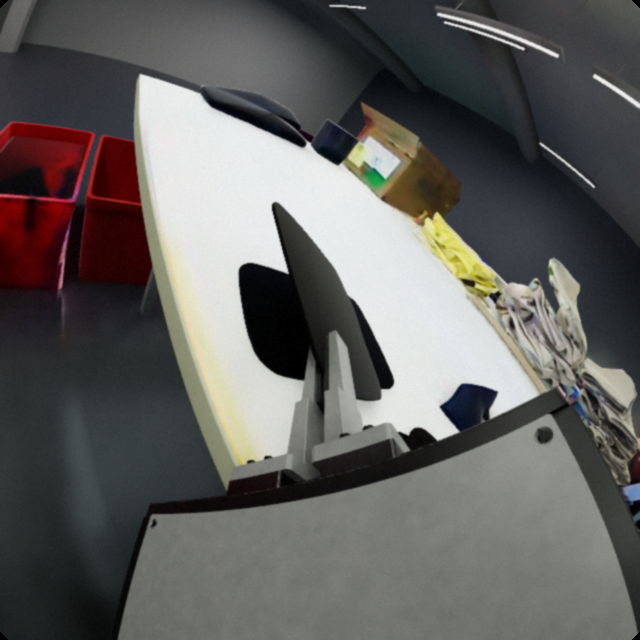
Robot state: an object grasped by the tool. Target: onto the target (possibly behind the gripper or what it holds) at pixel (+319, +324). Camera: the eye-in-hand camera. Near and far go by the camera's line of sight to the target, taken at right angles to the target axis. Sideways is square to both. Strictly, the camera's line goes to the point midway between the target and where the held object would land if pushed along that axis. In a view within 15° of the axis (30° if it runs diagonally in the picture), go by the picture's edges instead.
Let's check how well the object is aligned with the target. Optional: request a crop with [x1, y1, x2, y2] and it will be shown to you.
[140, 180, 510, 550]
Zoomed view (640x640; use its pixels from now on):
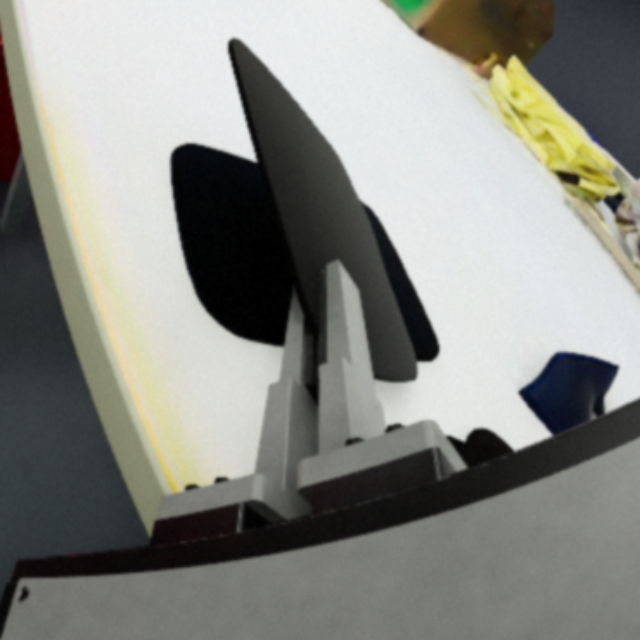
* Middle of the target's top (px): [311, 249]

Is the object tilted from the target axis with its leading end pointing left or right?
Left
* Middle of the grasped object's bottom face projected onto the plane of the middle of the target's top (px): [287, 273]
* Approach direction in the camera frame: [-0.56, 0.65, 0.52]
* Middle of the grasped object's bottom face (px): [332, 221]

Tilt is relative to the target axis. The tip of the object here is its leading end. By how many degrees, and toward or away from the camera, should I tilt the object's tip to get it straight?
13 degrees, away from the camera.

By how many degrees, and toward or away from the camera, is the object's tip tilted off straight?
13 degrees, toward the camera.
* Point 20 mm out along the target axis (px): [335, 220]
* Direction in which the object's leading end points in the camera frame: [-0.86, 0.42, 0.29]

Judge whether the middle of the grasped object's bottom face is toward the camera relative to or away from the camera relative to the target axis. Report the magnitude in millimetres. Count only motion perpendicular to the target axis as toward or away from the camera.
Toward, 26.9 mm

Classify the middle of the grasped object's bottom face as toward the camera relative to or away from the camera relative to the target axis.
Toward
